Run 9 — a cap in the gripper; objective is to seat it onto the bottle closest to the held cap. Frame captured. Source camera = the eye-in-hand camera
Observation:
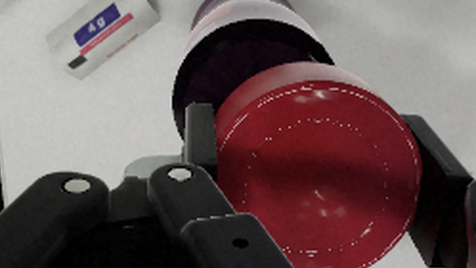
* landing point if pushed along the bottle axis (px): (295, 137)
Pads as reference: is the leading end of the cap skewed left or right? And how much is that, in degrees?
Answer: right, 1°
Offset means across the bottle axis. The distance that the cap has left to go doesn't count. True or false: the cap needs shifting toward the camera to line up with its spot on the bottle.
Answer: True
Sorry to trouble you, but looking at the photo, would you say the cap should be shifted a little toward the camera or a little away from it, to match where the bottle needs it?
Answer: toward
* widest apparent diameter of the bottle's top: 155 px
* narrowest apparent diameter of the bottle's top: 145 px
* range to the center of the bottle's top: 17.7 cm
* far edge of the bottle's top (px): (276, 184)
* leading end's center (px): (301, 157)
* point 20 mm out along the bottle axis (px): (263, 142)
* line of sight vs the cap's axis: 22°
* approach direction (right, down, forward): [0.03, -0.29, 0.96]
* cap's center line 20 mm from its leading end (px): (314, 187)
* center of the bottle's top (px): (259, 115)
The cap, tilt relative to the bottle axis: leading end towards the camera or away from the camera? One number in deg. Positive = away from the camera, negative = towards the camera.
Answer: 2
